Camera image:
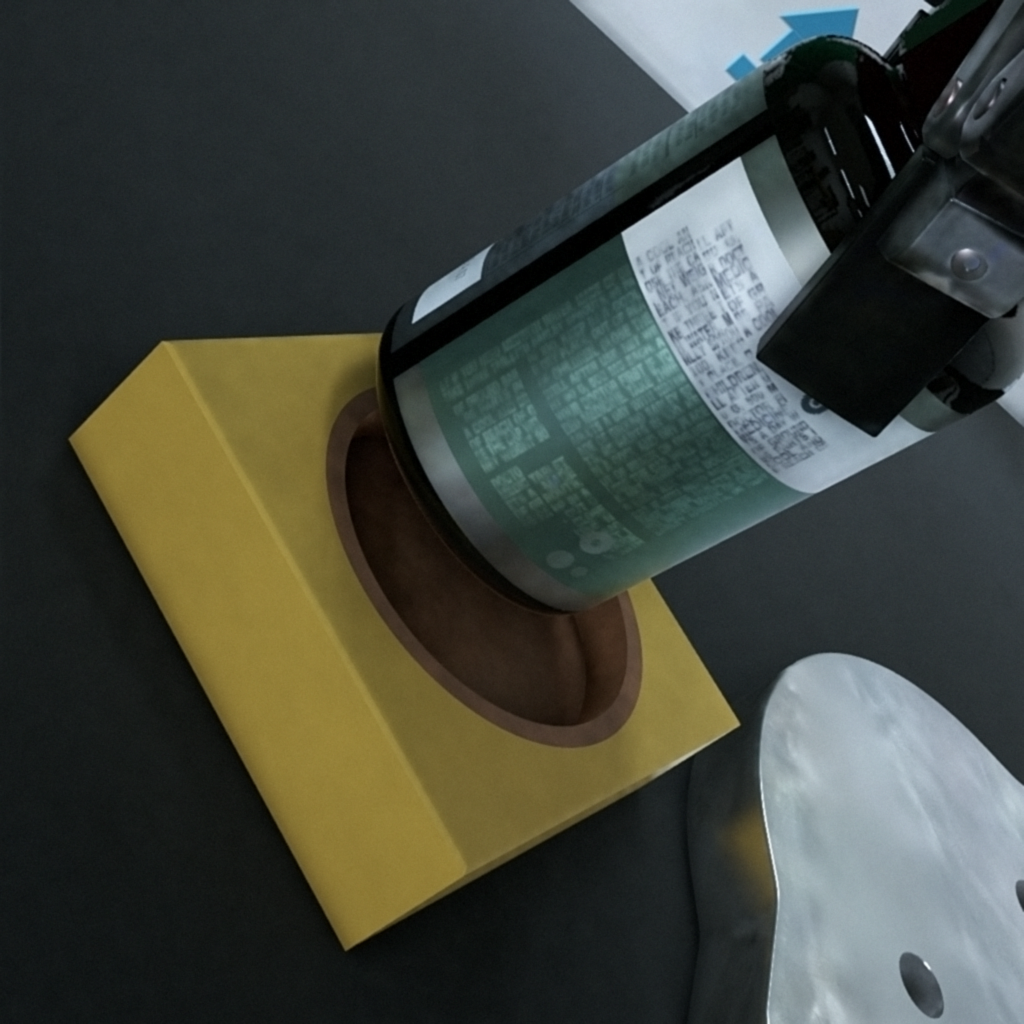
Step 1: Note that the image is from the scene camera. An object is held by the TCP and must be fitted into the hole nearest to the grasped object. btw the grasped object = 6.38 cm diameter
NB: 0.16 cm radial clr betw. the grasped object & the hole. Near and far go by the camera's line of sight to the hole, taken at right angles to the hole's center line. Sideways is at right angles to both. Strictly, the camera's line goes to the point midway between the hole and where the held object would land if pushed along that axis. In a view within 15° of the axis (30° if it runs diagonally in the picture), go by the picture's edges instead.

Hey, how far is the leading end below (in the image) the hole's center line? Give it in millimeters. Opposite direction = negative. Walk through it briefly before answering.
Leading end at (484, 464), hole at (494, 557)
Gap along the axis ≈ 4.7 mm
Pushed straight in, it lands at (467, 478)
Its miss has a component of 78.3 px up in the image
Scale that way ≈ 5.56 px/mm
Offset = 78.3 / 5.56 = 14.1 mm
So: -14.1
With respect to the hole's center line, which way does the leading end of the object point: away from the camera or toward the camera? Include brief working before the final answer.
If it were straight, the object would be seen about 60° from end-on
It's seen about 62° from end-on
Its rear end leans 62 - 60 = 2° away from the camera, so its leading end points toward the camera
So: Toward
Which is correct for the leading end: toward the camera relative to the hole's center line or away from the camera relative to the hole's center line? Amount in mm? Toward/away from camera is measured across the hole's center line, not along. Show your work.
Leading end at (484, 464), hole at (494, 557)
Gap along the axis ≈ 4.7 mm
Pushed straight in, it lands at (467, 478)
Its miss has a component of 28.6 px away from the camera
Scale that way ≈ 2.91 px/mm
Offset = 28.6 / 2.91 = 9.8 mm
So: Away, 9.8 mm
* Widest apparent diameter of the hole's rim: 378 px
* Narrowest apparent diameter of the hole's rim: 202 px
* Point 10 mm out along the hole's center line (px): (532, 527)
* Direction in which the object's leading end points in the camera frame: [-0.77, 0.43, 0.47]
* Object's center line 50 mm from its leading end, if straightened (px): (686, 297)
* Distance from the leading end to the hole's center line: 17.2 mm
